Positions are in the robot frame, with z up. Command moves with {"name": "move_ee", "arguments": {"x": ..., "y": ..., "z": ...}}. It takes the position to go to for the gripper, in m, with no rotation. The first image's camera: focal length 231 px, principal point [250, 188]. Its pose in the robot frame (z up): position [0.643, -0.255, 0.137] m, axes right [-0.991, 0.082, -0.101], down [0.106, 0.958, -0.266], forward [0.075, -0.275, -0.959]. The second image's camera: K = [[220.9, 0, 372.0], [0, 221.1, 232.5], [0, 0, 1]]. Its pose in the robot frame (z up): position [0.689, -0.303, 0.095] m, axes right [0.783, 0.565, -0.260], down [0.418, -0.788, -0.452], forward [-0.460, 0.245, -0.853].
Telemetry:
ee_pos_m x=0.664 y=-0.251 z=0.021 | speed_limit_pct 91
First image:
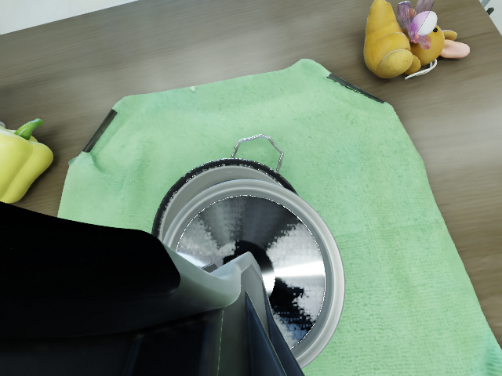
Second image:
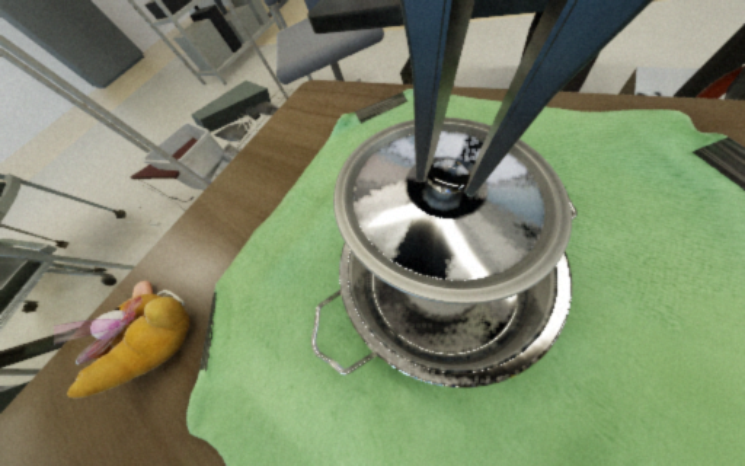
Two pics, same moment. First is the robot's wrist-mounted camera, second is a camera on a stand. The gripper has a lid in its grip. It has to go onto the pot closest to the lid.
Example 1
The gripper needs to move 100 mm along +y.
{"name": "move_ee", "arguments": {"x": 0.664, "y": -0.151, "z": 0.021}}
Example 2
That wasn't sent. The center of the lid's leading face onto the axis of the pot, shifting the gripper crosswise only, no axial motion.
{"name": "move_ee", "arguments": {"x": 0.674, "y": -0.274, "z": 0.021}}
